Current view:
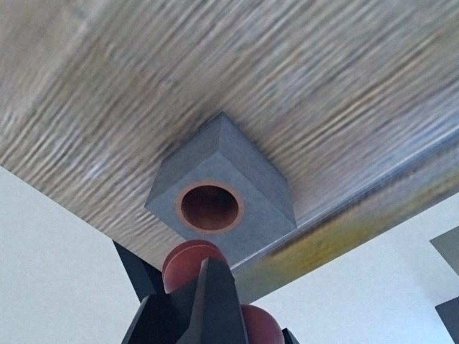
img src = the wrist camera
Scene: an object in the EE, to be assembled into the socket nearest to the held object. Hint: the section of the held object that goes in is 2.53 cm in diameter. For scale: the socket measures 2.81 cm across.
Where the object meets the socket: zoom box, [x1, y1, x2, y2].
[120, 160, 280, 320]
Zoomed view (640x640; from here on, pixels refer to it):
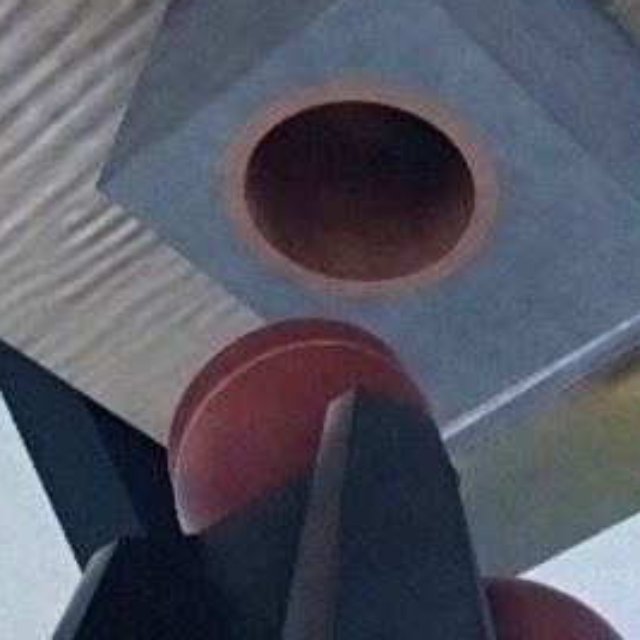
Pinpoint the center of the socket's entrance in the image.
[359, 195]
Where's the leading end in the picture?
[293, 429]
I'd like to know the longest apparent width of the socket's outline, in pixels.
232 px
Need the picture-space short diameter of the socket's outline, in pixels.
178 px
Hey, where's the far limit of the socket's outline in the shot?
[346, 279]
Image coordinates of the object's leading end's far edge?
[291, 538]
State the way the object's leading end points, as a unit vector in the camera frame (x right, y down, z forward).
[-0.33, -0.25, 0.91]
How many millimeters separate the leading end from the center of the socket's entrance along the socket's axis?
36 mm
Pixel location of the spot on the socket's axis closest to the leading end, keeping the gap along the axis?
[329, 426]
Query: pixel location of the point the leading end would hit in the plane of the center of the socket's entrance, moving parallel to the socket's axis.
[329, 198]
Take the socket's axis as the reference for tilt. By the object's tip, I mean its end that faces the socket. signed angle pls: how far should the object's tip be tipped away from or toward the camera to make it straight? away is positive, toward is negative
-21°
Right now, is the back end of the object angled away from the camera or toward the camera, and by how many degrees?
Toward the camera, 21 degrees
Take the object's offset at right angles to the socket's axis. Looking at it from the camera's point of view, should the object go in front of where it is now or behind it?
front
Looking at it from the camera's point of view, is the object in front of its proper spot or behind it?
behind
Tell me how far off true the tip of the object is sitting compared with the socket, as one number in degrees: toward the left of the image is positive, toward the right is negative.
18°
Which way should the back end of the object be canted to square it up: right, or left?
It should be canted left.
